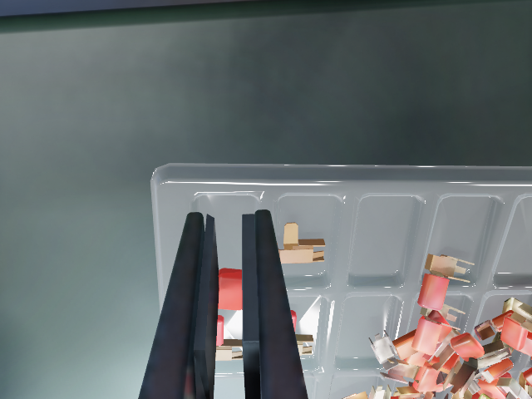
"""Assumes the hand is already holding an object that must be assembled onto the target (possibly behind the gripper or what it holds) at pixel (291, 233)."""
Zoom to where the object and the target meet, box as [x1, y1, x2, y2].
[130, 190, 320, 380]
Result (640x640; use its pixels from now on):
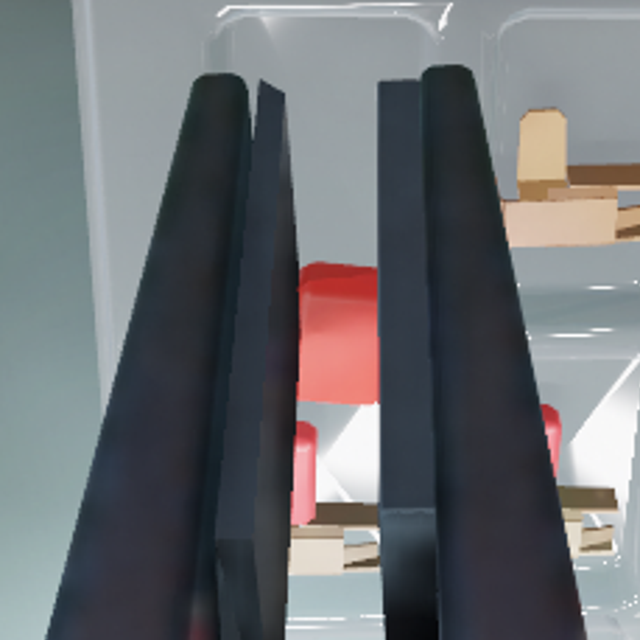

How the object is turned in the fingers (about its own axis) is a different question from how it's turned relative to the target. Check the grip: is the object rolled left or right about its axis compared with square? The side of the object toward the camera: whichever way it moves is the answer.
right

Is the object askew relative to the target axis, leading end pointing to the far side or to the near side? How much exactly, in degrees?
near side, 0.9°

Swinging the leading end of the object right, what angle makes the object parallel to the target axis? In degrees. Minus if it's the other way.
-1.5

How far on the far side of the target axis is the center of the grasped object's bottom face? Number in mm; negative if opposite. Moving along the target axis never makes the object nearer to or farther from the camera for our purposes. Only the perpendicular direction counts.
-5.2

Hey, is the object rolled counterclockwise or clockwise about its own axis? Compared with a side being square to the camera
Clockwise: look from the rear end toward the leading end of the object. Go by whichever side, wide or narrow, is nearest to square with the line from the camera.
clockwise

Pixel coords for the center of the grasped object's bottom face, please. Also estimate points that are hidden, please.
(342, 313)

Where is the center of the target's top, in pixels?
(543, 146)

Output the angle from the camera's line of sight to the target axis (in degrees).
35.1°

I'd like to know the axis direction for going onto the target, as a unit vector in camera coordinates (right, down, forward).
[-0.07, -0.51, 0.86]

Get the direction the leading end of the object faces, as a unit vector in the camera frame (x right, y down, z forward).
[-0.04, -0.53, 0.85]

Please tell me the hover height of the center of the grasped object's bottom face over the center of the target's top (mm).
27.2 mm

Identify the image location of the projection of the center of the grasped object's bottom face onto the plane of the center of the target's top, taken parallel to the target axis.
(338, 121)

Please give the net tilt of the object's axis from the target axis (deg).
1.8°
